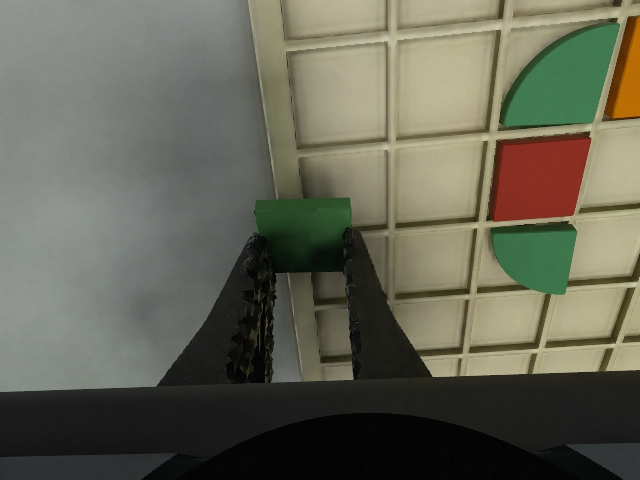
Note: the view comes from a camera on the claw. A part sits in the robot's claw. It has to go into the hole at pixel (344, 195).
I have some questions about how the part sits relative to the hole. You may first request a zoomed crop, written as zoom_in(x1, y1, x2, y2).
zoom_in(210, 120, 470, 380)
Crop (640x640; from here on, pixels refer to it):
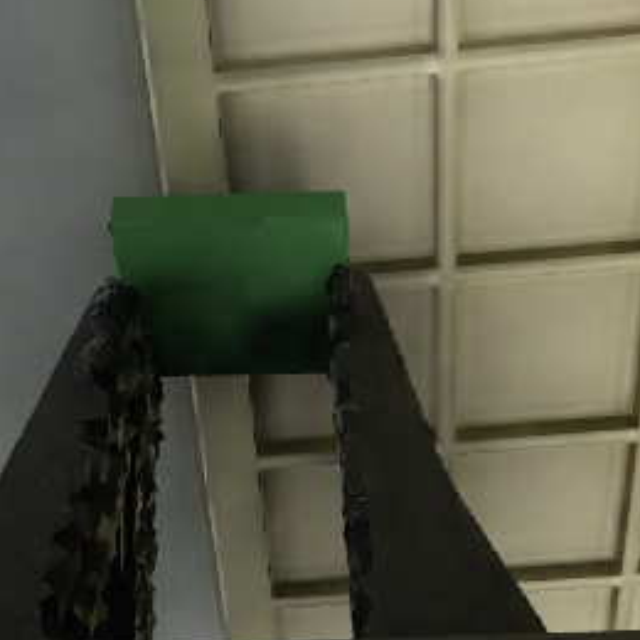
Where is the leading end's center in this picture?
x=236, y=275
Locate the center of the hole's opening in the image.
x=331, y=184
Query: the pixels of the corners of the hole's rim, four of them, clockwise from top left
x=213, y=90, x=438, y=71, x=439, y=270, x=236, y=285
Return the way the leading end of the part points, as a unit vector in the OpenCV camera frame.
[0.01, -0.72, 0.70]
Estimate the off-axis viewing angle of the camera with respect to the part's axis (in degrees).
45 deg
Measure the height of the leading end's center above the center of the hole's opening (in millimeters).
16 mm
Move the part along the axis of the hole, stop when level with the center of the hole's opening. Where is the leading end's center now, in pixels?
x=240, y=218
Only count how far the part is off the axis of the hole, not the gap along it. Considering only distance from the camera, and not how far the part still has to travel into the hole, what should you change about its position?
Move it closer to the camera
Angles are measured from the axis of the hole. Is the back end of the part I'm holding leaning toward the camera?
No.
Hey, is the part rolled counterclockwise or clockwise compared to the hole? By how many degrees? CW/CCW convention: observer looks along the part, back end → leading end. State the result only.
clockwise, 2 deg
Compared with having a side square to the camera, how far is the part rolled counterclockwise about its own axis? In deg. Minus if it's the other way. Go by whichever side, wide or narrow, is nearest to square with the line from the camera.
6
